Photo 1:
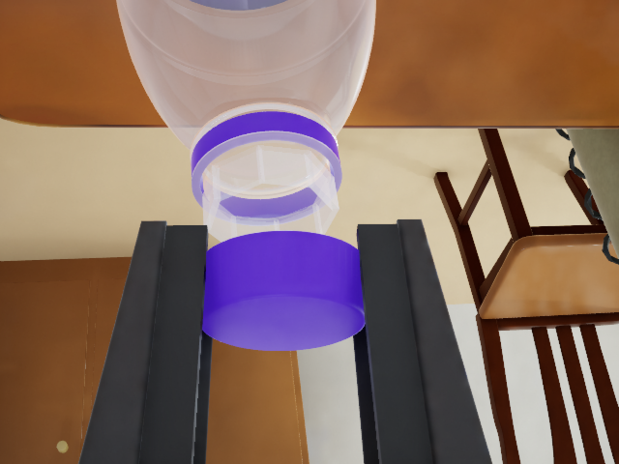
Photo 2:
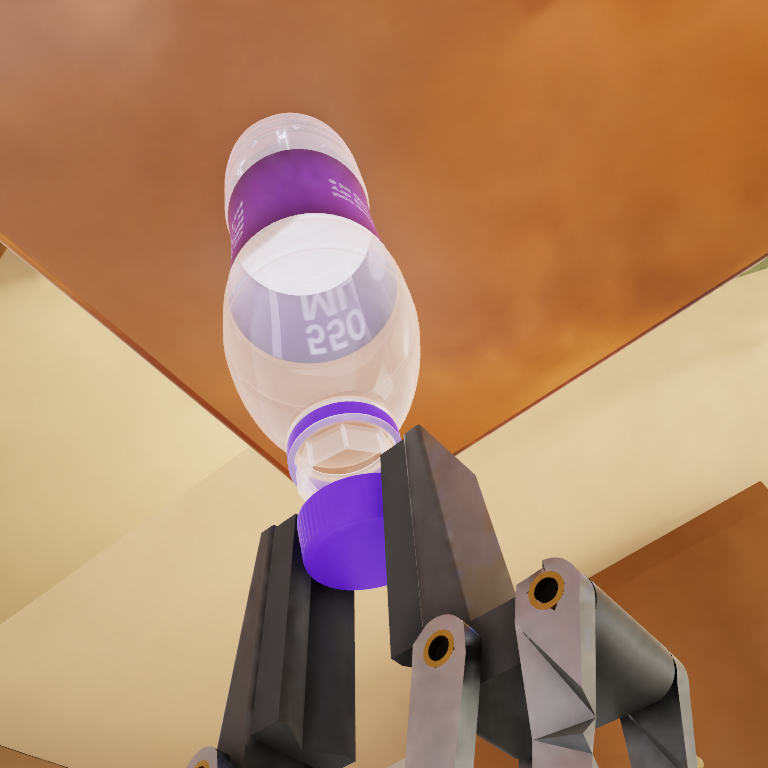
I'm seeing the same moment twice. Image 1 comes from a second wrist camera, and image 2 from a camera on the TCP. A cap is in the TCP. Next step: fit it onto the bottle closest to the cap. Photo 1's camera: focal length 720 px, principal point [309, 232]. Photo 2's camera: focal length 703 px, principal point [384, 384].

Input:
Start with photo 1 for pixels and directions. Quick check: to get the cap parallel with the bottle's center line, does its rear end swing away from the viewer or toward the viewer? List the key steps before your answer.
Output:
Leading end at [282, 268]
10 mm back along its center line: [283, 317]
If it were straight, that would be at [287, 314]
The difference has a component of 2.2 px away from the viewer
At about 2.36 px/mm, that's 2.2 / 2.36 = 0.9 mm
Its rear end leans asin(0.9 / 10) = 5° that way, so its leading end points toward the viewer
Final answer: Toward
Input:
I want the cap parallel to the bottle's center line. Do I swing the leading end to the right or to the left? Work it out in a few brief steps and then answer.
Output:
Leading end at [282, 268]
10 mm back along its center line: [283, 317]
If it were straight, that would be at [287, 314]
The difference has a component of 4.6 px to the left
At about 5.35 px/mm, that's 4.6 / 5.35 = 0.9 mm
Its rear end leans asin(0.9 / 10) = 5° that way, so its leading end points to the right
Final answer: Left
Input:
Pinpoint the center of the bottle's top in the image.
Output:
[271, 219]
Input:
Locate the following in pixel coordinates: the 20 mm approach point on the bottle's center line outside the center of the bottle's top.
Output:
[280, 308]
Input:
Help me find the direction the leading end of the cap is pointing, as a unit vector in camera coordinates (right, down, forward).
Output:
[-0.03, -0.89, 0.46]
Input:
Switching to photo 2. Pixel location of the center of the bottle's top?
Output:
[351, 484]
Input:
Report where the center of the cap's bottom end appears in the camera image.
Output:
[363, 514]
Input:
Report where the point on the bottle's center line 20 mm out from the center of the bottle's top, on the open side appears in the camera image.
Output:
[363, 544]
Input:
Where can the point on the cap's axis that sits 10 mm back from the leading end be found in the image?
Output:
[370, 549]
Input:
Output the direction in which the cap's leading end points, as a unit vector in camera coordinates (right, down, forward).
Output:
[-0.18, -0.69, 0.70]
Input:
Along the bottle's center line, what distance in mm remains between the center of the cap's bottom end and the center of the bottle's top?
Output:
11.0 mm
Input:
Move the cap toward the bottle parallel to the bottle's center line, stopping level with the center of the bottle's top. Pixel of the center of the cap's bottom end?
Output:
[357, 483]
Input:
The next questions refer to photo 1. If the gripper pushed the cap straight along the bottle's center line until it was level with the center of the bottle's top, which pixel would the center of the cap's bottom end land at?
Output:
[277, 221]
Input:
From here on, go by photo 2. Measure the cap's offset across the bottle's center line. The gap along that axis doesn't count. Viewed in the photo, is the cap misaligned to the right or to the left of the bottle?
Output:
Right
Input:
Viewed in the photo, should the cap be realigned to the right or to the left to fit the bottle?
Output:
Left
